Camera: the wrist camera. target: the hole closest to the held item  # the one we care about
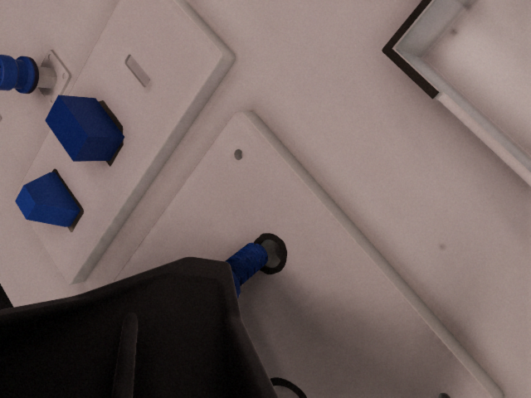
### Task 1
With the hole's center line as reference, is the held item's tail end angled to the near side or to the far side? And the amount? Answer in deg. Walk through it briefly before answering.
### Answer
Leading end at (255, 254)
10 mm back along its center line: (239, 268)
If it were straight, that would be at (236, 260)
The difference has a component of 0.3 px to the near side
At about 2.71 px/mm, that's 0.3 / 2.71 = 0.1 mm
Its tail end leans asin(0.1 / 10) = 1° that way, so its leading end points to the far side
Answer: 1 degree to the near side
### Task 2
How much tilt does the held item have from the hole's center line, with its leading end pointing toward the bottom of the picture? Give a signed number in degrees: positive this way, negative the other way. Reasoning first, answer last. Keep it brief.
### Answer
Leading end at (255, 254)
10 mm back along its center line: (239, 268)
If it were straight, that would be at (236, 260)
The difference has a component of 8.7 px toward the bottom of the picture
At about 3.48 px/mm, that's 8.7 / 3.48 = 2.5 mm
Its tail end leans asin(2.5 / 10) = 14° that way, so its leading end points toward the top of the picture
Answer: -14
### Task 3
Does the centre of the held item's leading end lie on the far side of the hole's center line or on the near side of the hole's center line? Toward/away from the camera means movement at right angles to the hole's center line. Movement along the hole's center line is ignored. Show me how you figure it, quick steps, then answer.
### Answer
Leading end at (255, 254), hole at (269, 253)
Gap along the axis ≈ 2.3 mm
Pushed straight in, it lands at (260, 253)
Its miss has a component of 8.4 px to the far side
Scale that way ≈ 2.66 px/mm
Offset = 8.4 / 2.66 = 3.2 mm
Answer: Far side
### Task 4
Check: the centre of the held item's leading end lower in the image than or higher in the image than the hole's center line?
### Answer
Higher
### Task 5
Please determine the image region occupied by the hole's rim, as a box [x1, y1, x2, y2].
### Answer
[257, 239, 281, 268]
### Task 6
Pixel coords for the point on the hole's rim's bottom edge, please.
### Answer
(273, 268)
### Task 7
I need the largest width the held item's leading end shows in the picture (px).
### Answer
27
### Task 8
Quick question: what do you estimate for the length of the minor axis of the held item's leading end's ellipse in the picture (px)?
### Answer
21
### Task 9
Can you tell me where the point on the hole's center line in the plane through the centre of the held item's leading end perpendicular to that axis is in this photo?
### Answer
(264, 255)
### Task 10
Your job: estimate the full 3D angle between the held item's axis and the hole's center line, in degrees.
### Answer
15
